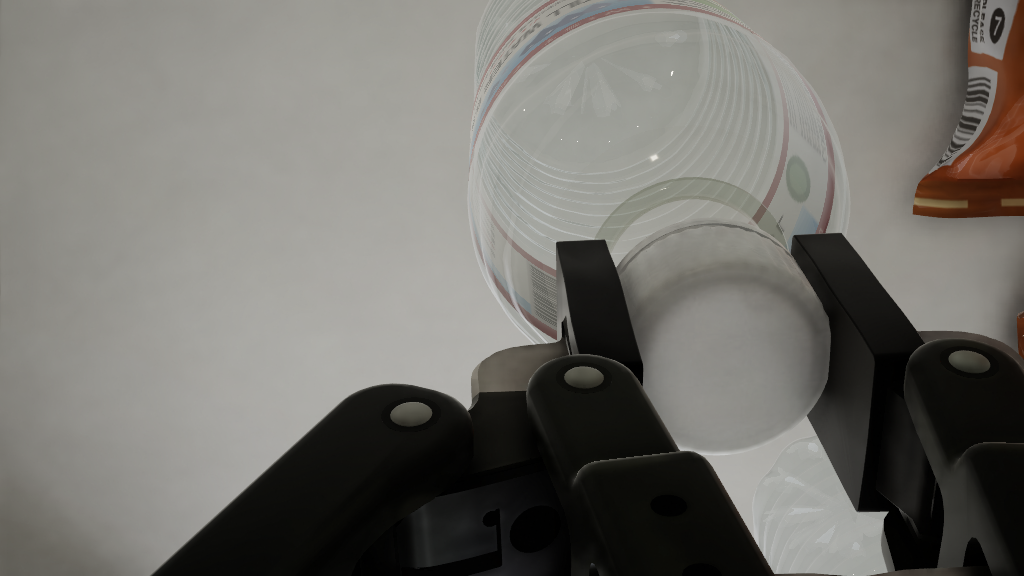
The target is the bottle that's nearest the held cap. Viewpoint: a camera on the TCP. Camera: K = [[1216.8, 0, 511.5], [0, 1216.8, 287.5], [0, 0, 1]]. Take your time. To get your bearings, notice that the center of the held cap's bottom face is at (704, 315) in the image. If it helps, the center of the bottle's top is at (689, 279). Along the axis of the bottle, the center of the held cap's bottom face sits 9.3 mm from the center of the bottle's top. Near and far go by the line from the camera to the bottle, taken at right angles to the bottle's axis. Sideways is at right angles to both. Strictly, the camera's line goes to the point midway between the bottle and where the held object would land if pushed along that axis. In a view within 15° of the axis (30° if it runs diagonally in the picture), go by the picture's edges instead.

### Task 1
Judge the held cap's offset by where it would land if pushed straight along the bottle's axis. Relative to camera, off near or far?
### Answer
Far

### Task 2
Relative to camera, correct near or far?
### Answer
Near

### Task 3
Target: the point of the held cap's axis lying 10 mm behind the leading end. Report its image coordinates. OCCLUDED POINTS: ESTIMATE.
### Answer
(717, 346)

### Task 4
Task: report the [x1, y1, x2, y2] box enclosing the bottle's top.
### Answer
[585, 180, 792, 371]

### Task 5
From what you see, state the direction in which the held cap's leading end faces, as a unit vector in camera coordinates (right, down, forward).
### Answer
[-0.03, -0.38, 0.92]

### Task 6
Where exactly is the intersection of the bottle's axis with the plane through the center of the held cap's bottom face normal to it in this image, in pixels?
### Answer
(699, 303)

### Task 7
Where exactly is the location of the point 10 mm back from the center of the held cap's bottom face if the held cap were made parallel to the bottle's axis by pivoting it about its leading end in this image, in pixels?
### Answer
(717, 345)

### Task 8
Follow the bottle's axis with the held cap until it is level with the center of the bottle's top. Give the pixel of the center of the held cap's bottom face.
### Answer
(693, 290)
